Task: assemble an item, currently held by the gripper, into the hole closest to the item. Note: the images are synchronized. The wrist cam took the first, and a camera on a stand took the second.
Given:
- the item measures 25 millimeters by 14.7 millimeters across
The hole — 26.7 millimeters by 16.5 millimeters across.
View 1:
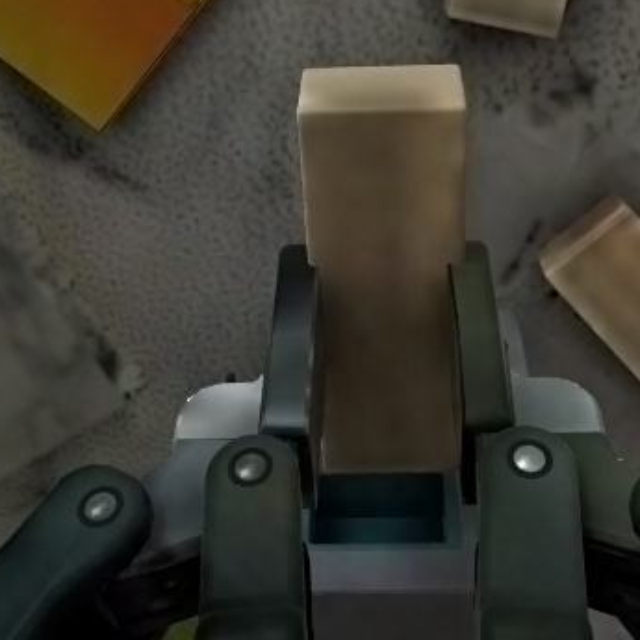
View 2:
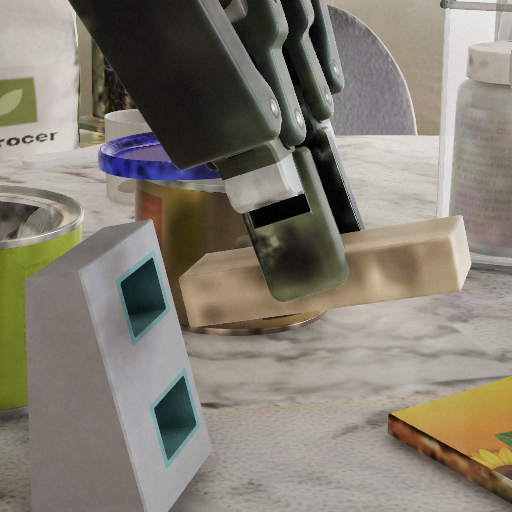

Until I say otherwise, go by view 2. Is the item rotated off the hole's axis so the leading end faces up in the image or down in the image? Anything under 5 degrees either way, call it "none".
none
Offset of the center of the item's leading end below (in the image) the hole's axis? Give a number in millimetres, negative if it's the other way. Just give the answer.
0.6
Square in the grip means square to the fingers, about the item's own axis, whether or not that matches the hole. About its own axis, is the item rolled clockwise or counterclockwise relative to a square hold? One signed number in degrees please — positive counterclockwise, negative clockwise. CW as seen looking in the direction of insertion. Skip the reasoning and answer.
0
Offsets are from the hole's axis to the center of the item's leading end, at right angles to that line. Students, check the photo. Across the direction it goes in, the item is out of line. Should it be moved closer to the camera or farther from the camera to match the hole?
Farther
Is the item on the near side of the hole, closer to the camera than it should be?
Yes
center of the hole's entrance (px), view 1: (377, 507)
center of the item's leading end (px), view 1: (391, 443)
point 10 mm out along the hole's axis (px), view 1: (376, 472)
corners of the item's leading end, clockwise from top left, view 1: (326, 415), (455, 413), (461, 473), (323, 475)
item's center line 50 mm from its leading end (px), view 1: (385, 223)
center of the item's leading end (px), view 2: (197, 289)
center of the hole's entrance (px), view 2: (144, 296)
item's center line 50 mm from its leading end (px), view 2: (368, 265)
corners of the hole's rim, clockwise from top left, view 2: (119, 282), (152, 256), (166, 308), (134, 338)
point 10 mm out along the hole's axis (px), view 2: (175, 291)
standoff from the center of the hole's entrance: 17.8 mm
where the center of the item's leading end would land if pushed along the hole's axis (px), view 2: (140, 299)
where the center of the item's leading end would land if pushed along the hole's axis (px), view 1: (393, 507)
